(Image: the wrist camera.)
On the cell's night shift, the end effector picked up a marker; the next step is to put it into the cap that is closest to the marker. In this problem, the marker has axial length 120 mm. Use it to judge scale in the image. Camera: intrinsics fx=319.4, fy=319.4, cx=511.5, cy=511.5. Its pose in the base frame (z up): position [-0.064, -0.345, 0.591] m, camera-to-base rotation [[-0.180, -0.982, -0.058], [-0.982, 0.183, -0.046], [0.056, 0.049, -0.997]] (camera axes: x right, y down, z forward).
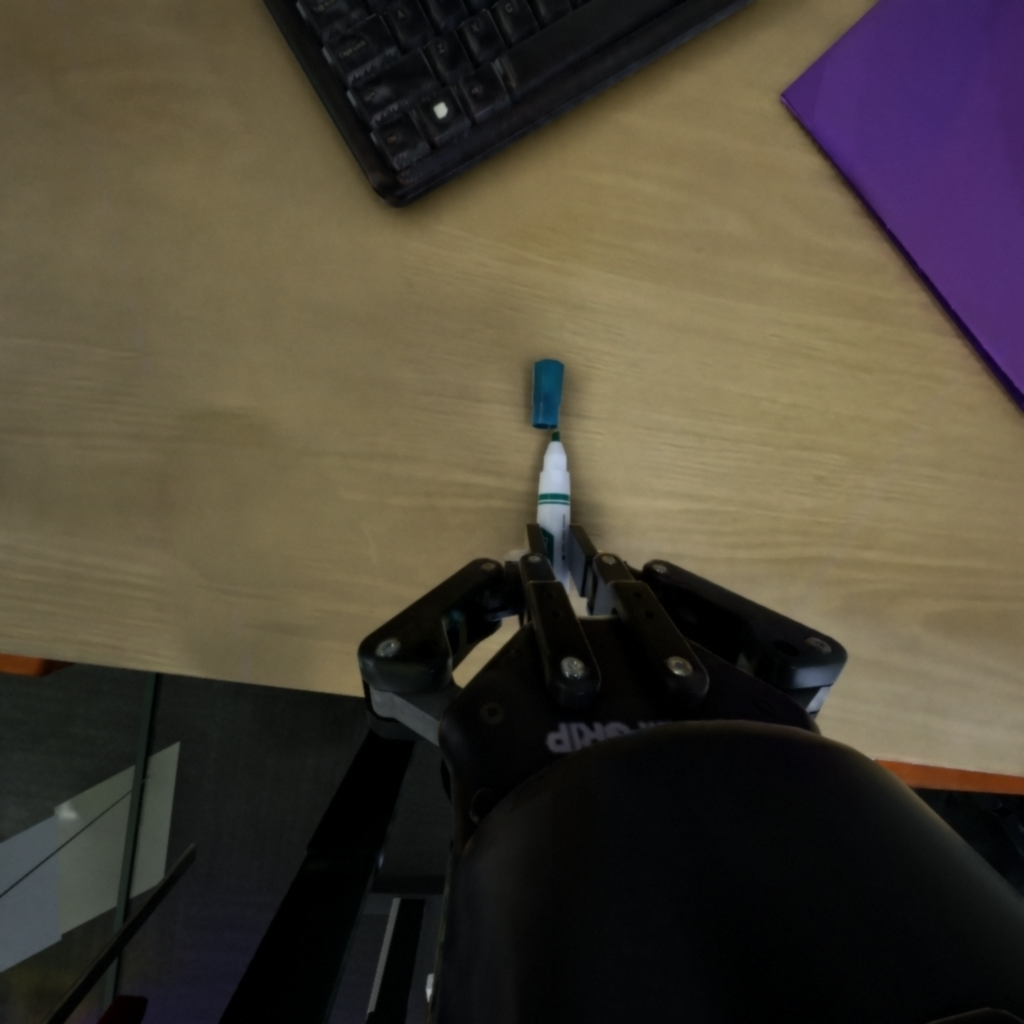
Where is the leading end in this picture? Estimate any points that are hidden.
(556, 430)
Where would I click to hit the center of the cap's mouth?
(545, 426)
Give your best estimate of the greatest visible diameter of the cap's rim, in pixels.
24 px
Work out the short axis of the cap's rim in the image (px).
6 px
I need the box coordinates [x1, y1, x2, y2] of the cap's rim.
[533, 423, 556, 429]
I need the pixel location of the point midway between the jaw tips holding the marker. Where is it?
(551, 540)
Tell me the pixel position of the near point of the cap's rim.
(544, 423)
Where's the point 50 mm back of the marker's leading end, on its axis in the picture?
(554, 519)
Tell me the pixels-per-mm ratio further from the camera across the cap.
0.4
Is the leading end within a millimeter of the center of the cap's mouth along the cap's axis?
yes
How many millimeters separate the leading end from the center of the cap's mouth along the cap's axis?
0.9 mm
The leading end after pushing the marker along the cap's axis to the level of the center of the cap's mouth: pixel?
(556, 428)
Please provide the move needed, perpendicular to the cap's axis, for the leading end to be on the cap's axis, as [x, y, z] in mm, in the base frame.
[1.7, 7.0, 3.6]
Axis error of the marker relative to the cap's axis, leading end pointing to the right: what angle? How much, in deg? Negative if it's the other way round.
-2
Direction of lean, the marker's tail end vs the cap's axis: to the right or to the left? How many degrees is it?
right, 2 degrees
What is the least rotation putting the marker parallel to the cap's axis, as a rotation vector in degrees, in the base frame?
[-2, -7, 0]
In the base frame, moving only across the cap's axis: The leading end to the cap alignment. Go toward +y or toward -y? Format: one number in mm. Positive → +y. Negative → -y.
7.0
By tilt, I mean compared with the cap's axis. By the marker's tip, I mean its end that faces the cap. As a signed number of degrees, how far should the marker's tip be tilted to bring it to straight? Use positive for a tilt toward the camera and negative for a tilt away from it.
+7°
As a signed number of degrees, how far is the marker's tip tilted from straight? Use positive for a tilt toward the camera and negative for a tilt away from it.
-7°
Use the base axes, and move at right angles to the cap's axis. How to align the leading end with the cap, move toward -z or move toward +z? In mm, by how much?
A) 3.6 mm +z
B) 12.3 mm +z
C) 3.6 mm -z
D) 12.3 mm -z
A
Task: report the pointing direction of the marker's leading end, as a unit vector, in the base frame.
[0.96, -0.23, -0.15]
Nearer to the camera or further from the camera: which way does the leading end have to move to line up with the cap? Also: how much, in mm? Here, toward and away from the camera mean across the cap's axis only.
Can't tell exactly from this view: probably between 12.0 mm nearer and 2.0 mm nearer. A closer look or another angle would help.
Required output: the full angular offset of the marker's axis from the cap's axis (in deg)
8 degrees
